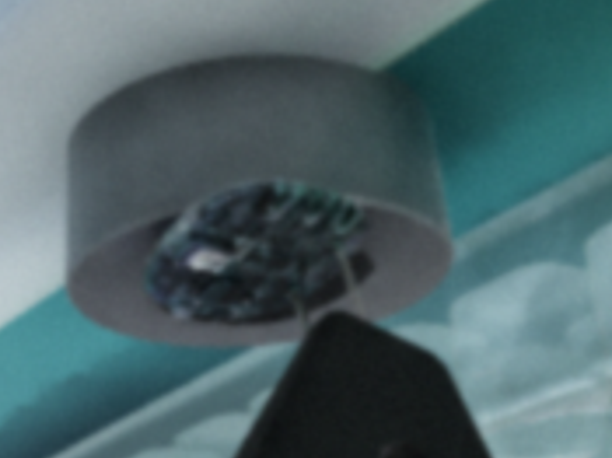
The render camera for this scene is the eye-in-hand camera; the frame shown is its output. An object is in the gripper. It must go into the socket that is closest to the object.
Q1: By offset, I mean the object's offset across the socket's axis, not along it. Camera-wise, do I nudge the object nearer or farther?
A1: farther

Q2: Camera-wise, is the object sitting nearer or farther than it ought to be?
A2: nearer

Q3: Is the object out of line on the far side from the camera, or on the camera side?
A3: On the camera side, 15.3 mm.

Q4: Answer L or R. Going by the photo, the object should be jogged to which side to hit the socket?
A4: R

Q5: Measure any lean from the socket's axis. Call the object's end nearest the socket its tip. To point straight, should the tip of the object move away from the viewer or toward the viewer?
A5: toward

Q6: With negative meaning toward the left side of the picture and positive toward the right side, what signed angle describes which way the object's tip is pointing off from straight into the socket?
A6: -5°

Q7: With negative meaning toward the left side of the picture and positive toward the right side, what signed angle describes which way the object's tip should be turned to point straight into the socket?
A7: +5°

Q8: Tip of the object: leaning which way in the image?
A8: Left
